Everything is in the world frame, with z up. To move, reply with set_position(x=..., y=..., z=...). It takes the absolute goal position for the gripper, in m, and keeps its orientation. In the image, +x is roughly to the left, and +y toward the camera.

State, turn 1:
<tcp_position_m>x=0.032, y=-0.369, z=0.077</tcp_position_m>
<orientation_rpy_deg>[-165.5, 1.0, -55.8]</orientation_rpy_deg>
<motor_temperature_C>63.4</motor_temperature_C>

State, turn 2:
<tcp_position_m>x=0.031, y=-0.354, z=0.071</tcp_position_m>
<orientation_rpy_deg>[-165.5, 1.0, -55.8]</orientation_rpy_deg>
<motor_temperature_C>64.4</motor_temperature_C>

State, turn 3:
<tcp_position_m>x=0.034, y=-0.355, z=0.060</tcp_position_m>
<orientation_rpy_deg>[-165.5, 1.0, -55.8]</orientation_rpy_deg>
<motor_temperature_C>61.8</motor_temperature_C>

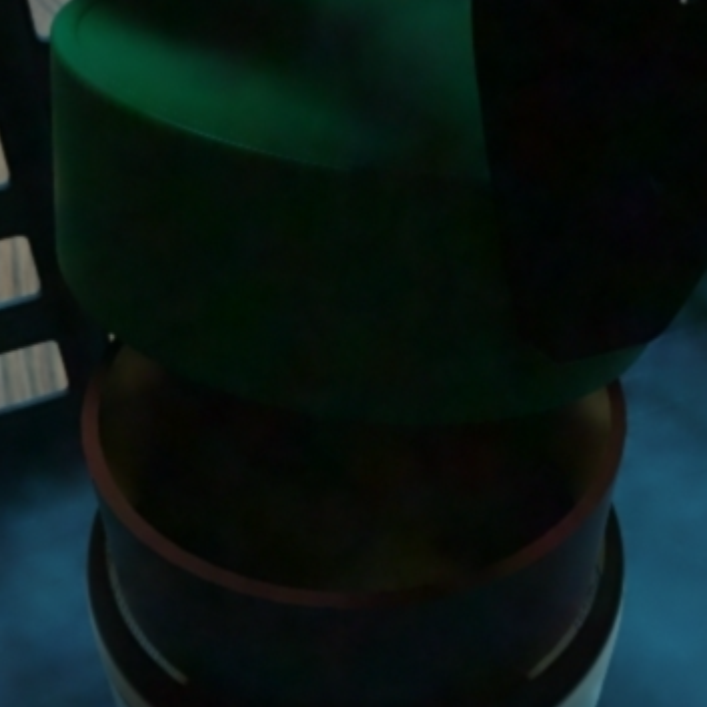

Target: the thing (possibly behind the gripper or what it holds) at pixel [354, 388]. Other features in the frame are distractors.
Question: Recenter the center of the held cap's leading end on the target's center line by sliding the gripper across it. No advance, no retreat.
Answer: set_position(x=0.036, y=-0.340, z=0.060)
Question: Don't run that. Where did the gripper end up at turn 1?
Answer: x=0.032, y=-0.369, z=0.077
